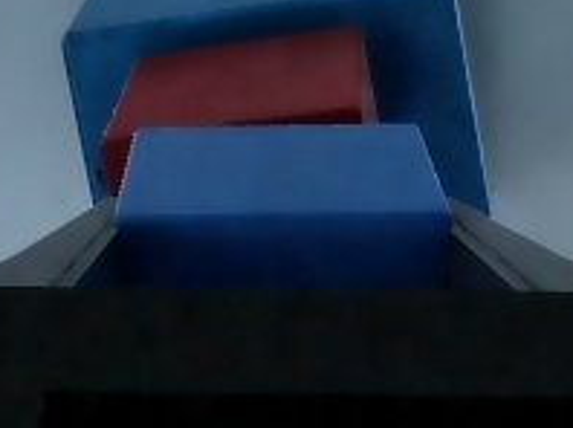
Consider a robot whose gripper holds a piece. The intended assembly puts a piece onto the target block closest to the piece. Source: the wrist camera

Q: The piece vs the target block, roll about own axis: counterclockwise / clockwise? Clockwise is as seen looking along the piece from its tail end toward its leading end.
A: clockwise
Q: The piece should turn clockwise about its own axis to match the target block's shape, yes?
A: no
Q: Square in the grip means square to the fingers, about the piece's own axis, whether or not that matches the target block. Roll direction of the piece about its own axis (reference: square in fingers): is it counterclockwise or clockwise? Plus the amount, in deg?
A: counterclockwise, 1.4°
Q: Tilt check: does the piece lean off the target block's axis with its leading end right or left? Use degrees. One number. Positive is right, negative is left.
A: -3.6
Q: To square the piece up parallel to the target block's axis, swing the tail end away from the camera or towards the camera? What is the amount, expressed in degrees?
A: away, 6.8°
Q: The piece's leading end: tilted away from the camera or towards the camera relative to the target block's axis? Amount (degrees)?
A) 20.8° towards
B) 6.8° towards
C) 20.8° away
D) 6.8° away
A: D
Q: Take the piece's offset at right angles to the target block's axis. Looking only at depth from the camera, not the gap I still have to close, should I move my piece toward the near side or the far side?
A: Toward the far side.
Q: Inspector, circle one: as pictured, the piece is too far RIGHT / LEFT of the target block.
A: Right
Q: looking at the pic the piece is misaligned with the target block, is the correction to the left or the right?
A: to the left
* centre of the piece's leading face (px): (278, 262)
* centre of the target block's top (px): (252, 256)
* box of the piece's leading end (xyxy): [133, 121, 424, 402]
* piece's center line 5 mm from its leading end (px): (279, 280)
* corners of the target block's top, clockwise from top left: (96, 141), (361, 105), (409, 370), (148, 400)
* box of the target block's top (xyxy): [96, 105, 409, 400]
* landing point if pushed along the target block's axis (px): (282, 236)
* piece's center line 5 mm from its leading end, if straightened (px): (275, 285)
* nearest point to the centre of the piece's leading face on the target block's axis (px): (248, 282)
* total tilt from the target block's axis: 7.7°
